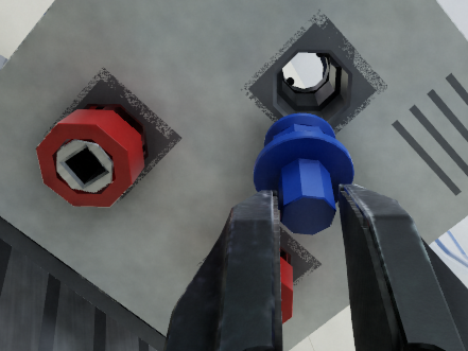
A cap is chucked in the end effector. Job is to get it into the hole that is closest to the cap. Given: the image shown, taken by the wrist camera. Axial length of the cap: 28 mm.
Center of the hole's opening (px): x=312, y=89
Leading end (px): x=299, y=139
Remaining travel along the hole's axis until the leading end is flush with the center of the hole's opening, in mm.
Unclear from nearly end-on: about 8 to 22 mm. A look from the side would help.
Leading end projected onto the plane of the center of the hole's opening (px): x=297, y=127
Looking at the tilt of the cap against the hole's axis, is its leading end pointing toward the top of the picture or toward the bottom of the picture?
Up
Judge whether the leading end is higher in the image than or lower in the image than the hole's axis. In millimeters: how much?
Lower, 10.5 mm
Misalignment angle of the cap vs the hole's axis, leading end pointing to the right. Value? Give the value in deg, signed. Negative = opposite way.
-1.5
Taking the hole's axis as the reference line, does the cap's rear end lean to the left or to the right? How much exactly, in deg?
Right, 1.5 degrees
